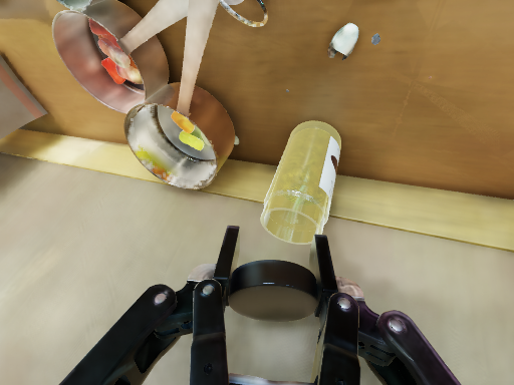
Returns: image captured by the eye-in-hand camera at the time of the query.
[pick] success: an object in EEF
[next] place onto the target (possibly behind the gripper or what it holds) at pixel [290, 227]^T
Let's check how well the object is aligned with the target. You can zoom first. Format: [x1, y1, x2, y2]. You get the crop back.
[210, 180, 360, 330]
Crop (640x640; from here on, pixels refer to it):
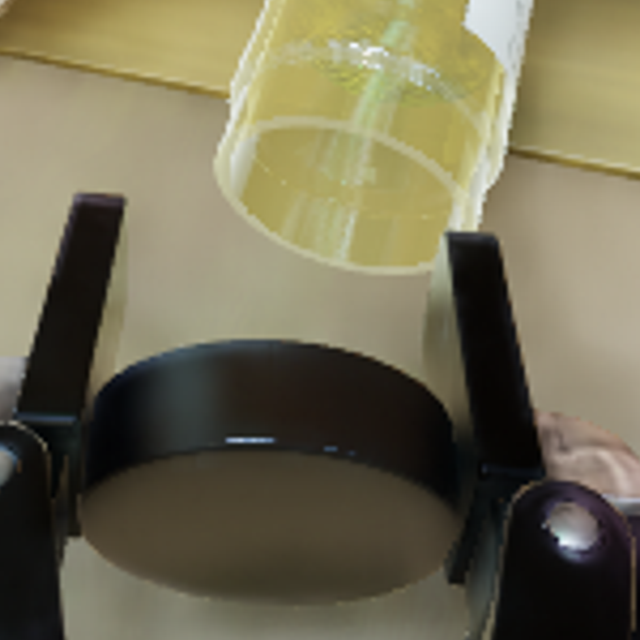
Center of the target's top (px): (341, 201)
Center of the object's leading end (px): (268, 435)
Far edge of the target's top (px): (323, 263)
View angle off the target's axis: 58.4°
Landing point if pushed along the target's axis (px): (339, 190)
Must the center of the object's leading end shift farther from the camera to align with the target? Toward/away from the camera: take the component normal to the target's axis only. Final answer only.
Yes
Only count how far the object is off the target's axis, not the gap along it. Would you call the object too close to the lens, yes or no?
Yes
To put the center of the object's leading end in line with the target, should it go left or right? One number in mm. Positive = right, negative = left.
0.7
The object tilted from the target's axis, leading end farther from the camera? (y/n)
Yes
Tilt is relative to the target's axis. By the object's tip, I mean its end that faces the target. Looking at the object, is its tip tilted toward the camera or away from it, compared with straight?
away
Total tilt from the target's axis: 16.9°
